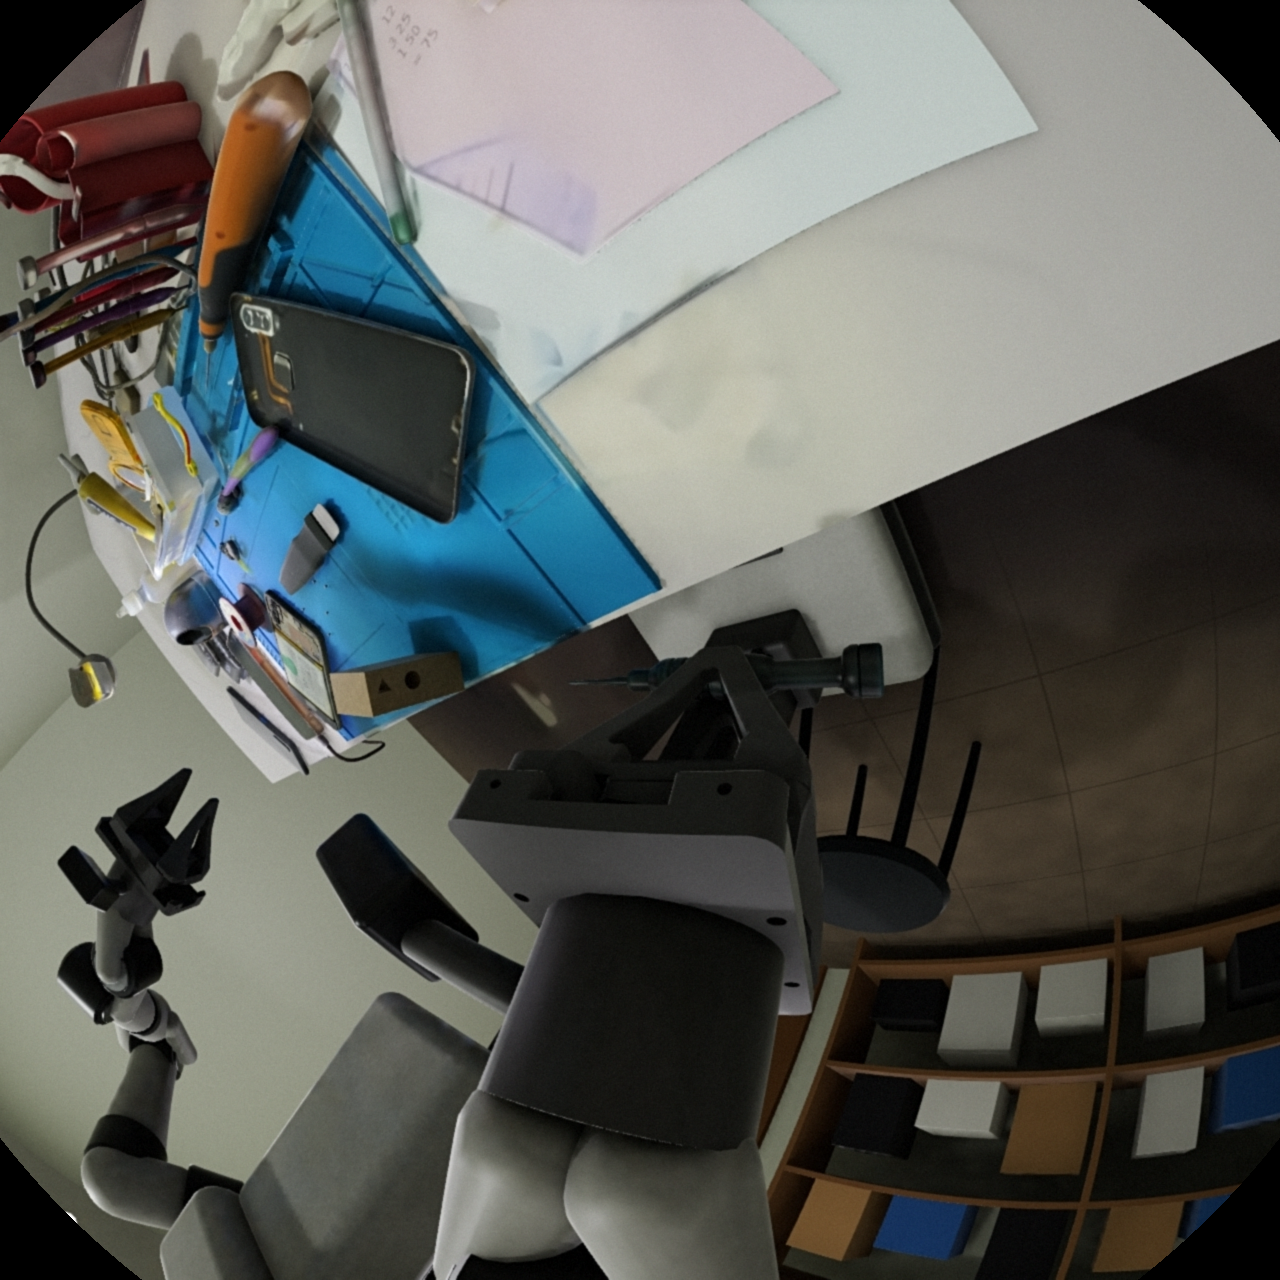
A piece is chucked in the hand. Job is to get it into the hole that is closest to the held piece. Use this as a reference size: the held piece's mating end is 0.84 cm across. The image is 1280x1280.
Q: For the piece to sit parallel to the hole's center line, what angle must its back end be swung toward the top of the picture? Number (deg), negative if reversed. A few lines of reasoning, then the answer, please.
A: Leading end at (567, 682)
50 mm back along its center line: (689, 678)
If it were straight, that would be at (677, 680)
The difference has a component of 1.1 px toward the top of the picture
At about 2.92 px/mm, that's 1.1 / 2.92 = 0.4 mm
Its back end leans asin(0.4 / 50) = 0° that way
Final answer: 0
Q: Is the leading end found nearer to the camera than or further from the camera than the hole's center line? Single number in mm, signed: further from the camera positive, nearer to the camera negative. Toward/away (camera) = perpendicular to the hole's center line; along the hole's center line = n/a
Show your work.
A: Leading end at (567, 682), hole at (412, 680)
Gap along the axis ≈ 113.3 mm
Pushed straight in, it lands at (412, 684)
Its miss has a component of 0.5 px nearer to the camera
Scale that way ≈ 1.56 px/mm
Offset = 0.5 / 1.56 = 0.3 mm
Final answer: -0.3
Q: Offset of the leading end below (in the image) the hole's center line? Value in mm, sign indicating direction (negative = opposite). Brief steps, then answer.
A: Leading end at (567, 682), hole at (412, 680)
Gap along the axis ≈ 113.3 mm
Pushed straight in, it lands at (412, 684)
Its miss has a component of 4.3 px toward the bottom of the picture
Scale that way ≈ 1.88 px/mm
Offset = 4.3 / 1.88 = 2.3 mm
Final answer: +2.3
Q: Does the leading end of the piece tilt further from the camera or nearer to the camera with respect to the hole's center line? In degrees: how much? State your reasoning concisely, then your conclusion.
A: If it were straight, the piece would be seen about 48° from end-on
It's seen about 58° from end-on
Its back end leans 58 - 48 = 10° further from the camera, so its leading end points nearer to the camera
Final answer: nearer, 10°
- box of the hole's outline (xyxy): [404, 670, 420, 689]
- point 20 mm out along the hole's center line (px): (433, 679)
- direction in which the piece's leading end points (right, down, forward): [-0.91, 0.06, 0.41]
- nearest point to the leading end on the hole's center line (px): (567, 676)
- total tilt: 11°
